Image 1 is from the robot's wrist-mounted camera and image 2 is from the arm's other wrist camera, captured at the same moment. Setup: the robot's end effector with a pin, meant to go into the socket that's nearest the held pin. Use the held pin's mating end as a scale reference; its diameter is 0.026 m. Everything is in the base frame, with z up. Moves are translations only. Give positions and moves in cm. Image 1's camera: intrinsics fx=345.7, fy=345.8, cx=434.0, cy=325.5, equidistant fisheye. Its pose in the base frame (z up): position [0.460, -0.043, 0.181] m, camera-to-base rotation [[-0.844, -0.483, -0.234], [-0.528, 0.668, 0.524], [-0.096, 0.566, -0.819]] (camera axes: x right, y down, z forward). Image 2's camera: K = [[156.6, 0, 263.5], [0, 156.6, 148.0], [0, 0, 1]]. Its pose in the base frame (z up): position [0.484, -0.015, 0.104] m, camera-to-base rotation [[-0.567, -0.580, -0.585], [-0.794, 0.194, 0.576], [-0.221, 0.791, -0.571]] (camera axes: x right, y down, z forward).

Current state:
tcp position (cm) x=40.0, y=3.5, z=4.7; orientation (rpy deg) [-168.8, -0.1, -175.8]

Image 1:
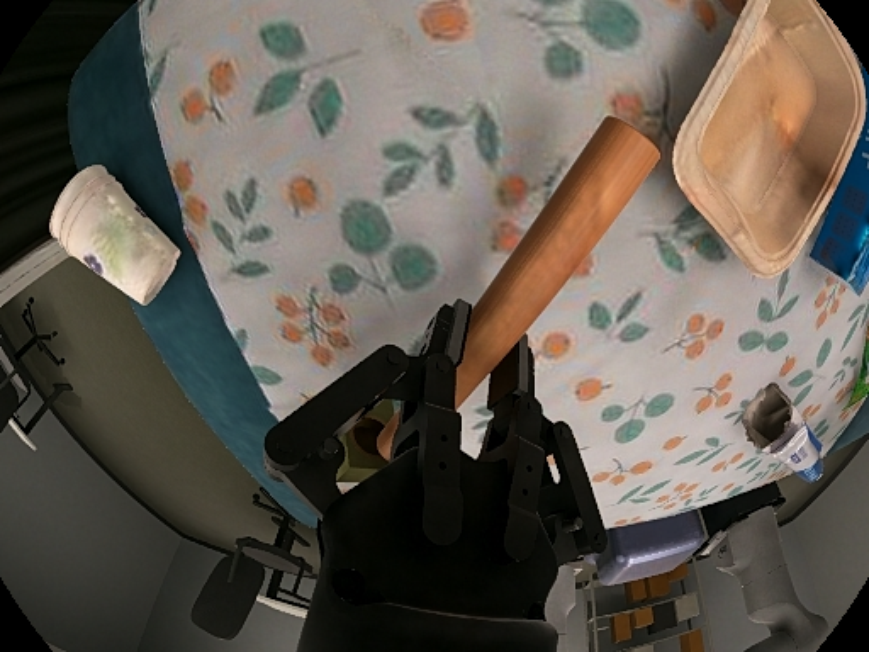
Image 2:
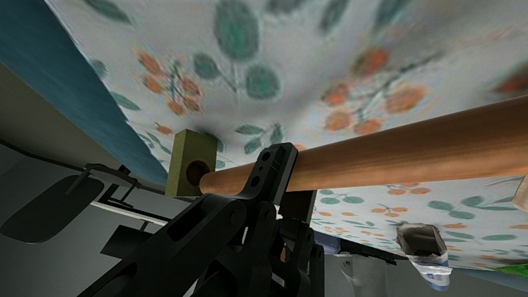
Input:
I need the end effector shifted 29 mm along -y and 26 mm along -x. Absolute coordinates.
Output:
x=37.4, y=0.6, z=4.7
